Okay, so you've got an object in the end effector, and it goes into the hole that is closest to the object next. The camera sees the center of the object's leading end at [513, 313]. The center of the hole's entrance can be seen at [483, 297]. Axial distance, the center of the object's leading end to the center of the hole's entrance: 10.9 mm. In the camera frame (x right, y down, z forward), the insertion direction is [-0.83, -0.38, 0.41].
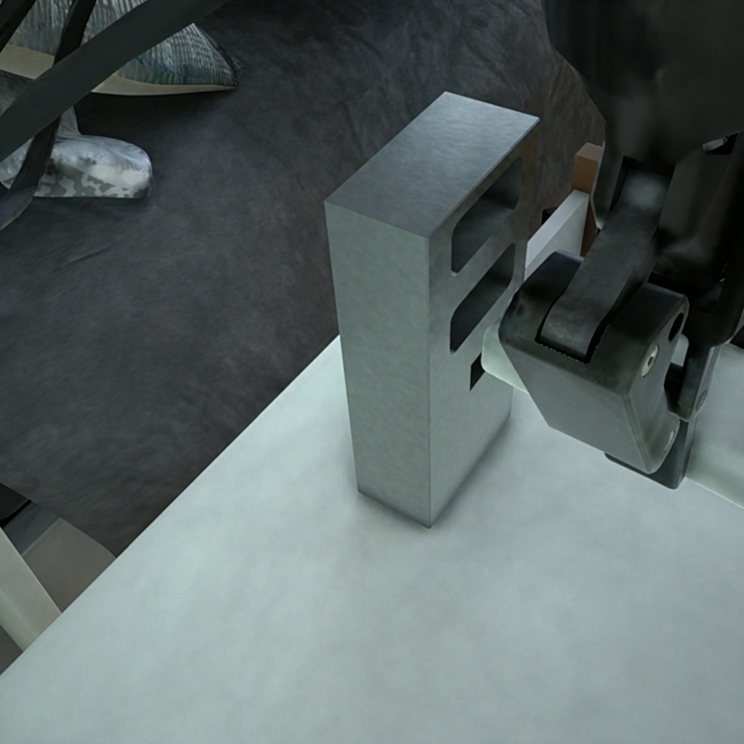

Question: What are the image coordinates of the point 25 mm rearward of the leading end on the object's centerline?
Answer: [584, 348]
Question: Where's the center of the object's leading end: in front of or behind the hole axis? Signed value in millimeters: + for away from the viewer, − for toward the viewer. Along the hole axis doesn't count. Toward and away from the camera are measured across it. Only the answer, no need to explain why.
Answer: 1.2
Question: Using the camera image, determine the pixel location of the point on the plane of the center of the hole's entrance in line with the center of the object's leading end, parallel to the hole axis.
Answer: [483, 301]
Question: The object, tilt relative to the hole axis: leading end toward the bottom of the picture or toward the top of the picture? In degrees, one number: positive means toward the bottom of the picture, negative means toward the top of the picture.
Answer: -5
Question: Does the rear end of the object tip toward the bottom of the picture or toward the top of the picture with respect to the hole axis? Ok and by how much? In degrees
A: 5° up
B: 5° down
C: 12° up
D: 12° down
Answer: B
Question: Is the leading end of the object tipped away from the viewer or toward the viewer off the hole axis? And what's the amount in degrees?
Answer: Away, 1°
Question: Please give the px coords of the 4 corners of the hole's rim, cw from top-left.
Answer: [516, 236], [512, 281], [449, 359], [450, 315]
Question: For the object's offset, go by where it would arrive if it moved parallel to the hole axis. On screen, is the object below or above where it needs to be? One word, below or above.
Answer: below
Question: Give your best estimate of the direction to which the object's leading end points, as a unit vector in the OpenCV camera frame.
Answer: [-0.79, -0.45, 0.42]
